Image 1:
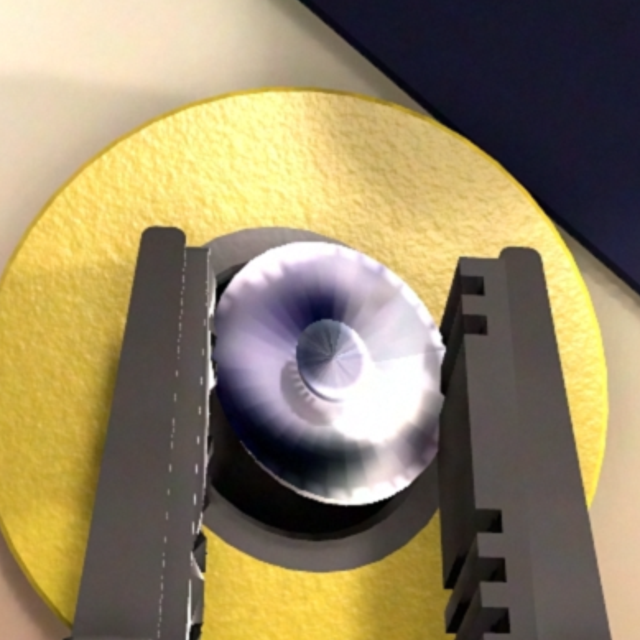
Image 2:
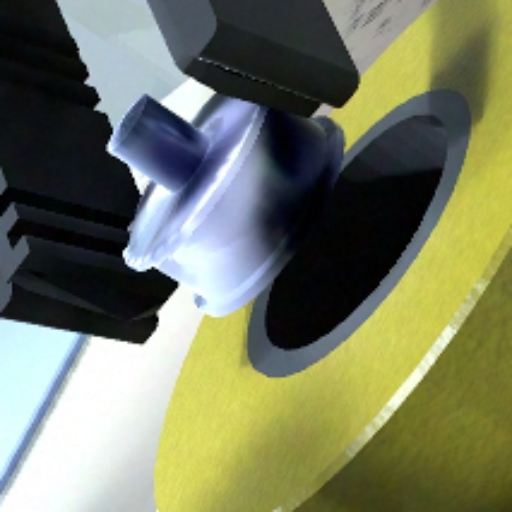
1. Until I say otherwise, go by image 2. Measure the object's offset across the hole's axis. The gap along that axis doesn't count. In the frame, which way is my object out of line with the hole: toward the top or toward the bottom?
bottom
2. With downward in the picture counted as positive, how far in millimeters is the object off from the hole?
+3.2 mm
